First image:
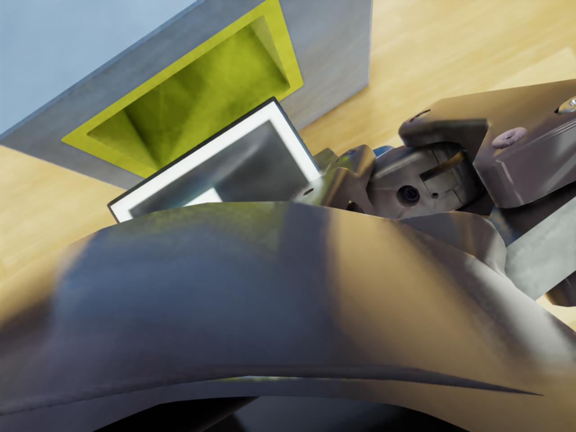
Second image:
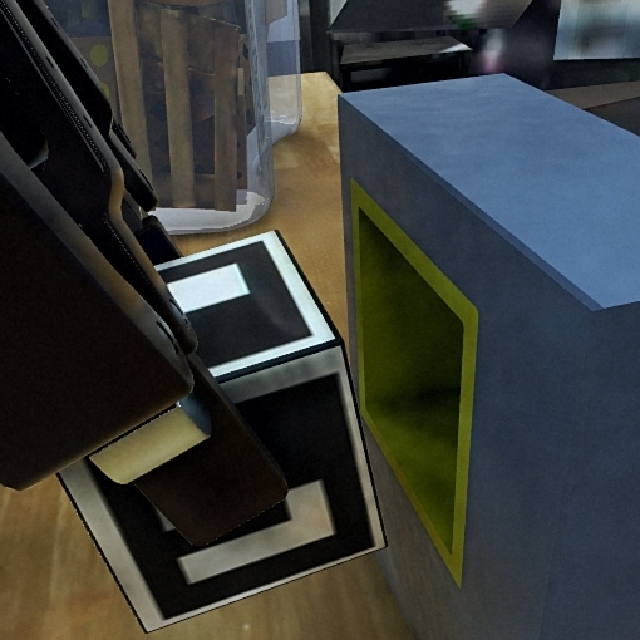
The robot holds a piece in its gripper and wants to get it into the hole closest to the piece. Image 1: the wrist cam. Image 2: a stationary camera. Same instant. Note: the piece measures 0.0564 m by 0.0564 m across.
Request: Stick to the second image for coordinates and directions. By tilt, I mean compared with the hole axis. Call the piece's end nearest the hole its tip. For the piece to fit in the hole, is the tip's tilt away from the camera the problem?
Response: No

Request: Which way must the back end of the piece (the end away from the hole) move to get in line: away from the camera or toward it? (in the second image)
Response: Toward it

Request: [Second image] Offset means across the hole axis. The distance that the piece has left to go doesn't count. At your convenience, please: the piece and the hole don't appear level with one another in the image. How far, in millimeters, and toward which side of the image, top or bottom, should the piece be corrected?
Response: Toward the bottom, 1.8 mm

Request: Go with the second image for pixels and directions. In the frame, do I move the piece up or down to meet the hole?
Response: down

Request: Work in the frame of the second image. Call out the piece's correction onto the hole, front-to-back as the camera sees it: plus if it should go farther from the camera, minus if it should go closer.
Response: -7.9 mm

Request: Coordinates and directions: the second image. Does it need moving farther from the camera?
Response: No.

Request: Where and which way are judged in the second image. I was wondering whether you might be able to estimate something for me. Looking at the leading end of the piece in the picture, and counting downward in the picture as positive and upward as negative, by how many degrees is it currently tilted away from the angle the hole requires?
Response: -6°

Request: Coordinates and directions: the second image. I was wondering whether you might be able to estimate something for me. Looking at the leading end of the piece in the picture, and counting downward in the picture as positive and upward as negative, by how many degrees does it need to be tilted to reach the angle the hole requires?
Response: +6°

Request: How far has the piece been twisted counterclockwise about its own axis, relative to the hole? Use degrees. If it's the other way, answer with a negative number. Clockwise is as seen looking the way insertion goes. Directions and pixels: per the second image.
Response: +1
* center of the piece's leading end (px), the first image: x=210, y=158
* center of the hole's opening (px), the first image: x=203, y=107
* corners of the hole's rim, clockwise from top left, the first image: x=84, y=134, x=263, y=13, x=290, y=87, x=162, y=173
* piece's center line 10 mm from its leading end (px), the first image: x=226, y=184
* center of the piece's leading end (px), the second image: x=332, y=382
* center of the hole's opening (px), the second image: x=403, y=375
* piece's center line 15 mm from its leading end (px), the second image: x=270, y=402
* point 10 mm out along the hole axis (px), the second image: x=361, y=384
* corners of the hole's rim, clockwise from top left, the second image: x=358, y=205, x=464, y=323, x=451, y=557, x=365, y=407
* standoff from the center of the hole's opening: 14.7 mm
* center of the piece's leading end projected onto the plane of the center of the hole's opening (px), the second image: x=392, y=369
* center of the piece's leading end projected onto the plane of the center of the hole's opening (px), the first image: x=188, y=122

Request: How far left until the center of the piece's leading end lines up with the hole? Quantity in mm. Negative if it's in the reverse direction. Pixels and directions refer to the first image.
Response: -7.1

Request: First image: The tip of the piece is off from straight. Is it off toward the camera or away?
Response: toward

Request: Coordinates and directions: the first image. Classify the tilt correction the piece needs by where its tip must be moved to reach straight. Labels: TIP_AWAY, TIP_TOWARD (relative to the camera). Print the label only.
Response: TIP_AWAY
